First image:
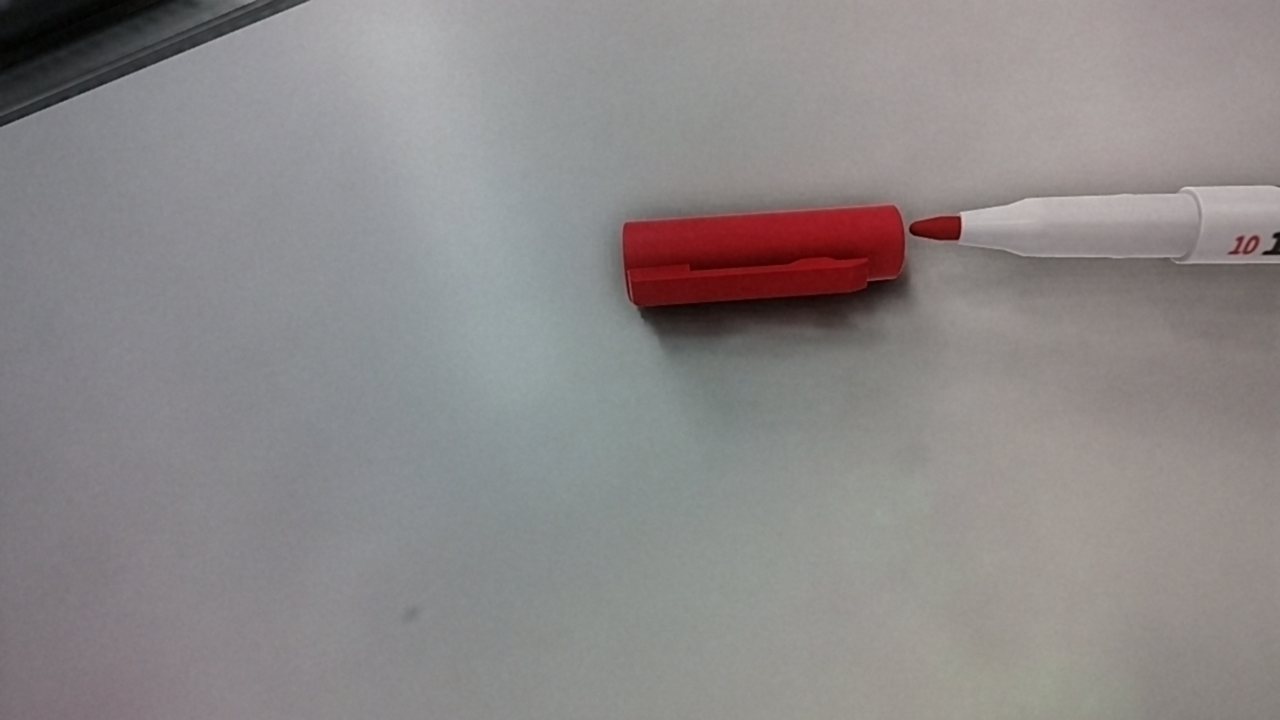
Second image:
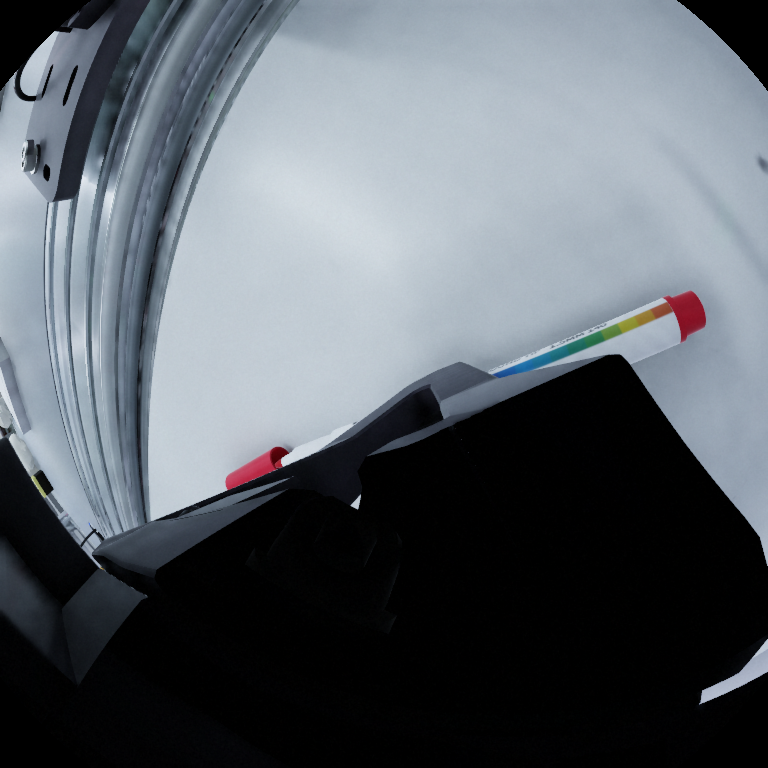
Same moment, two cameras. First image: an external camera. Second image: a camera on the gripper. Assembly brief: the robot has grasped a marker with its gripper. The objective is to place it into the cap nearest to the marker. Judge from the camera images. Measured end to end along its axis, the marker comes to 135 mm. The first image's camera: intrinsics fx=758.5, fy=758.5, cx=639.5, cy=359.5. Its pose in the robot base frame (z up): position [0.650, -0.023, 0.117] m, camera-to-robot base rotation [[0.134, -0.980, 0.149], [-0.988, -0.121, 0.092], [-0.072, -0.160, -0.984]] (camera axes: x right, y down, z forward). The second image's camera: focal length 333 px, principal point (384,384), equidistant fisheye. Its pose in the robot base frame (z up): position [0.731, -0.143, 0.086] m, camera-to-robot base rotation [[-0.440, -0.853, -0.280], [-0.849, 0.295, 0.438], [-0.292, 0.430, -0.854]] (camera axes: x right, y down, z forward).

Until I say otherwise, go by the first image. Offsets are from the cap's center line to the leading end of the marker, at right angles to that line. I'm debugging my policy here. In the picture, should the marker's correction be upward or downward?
Downward
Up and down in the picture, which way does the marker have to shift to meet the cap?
Down
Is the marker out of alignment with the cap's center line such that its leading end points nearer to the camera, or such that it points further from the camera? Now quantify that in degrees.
6 degrees further
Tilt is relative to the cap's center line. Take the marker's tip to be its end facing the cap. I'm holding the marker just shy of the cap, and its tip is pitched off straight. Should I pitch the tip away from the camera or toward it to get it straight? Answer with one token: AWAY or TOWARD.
TOWARD
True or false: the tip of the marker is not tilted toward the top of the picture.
False
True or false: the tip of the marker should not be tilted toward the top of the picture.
True
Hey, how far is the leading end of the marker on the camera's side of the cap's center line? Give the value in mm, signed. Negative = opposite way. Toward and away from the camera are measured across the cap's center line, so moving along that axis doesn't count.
4.4
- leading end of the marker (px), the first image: (909,228)
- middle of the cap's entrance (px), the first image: (894,241)
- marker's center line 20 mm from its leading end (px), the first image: (1060,226)
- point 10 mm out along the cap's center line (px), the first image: (963,235)
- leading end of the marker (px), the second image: (275,465)
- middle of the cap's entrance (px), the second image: (281,459)
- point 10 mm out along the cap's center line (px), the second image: (296,450)
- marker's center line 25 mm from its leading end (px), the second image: (318,452)
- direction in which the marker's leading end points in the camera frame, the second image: [-0.78, 0.34, 0.53]
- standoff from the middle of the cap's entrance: 0.9 mm
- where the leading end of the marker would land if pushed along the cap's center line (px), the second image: (274,466)
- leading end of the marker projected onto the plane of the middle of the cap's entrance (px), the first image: (902,229)
